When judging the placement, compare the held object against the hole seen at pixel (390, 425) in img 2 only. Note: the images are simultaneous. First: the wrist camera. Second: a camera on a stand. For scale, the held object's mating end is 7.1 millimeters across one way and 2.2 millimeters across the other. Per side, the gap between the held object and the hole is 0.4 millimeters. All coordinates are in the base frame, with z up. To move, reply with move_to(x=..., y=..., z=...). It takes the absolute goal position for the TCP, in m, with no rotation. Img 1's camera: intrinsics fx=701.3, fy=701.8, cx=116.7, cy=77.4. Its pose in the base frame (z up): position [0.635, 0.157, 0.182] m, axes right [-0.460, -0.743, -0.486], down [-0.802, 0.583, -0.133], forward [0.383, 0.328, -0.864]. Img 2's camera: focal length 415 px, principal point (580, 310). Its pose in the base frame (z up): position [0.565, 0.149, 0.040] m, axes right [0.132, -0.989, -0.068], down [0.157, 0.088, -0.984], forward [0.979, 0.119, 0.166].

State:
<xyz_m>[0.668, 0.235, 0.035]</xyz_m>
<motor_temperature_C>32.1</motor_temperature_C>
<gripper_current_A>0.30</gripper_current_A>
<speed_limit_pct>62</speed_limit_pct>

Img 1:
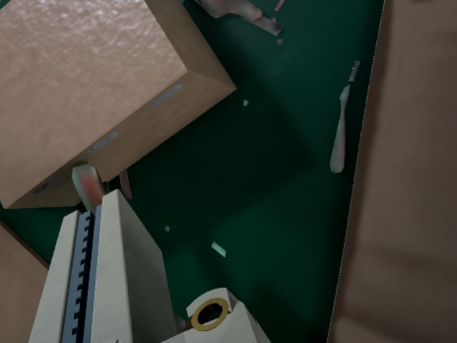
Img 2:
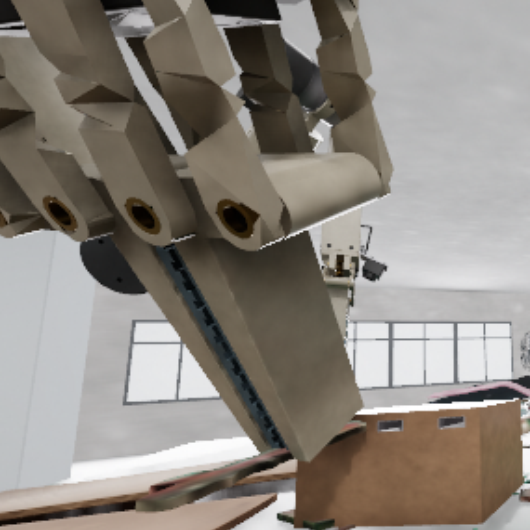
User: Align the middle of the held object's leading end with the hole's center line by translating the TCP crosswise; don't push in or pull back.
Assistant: move_to(x=0.668, y=0.226, z=0.034)
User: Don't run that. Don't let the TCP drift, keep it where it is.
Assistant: move_to(x=0.668, y=0.235, z=0.035)
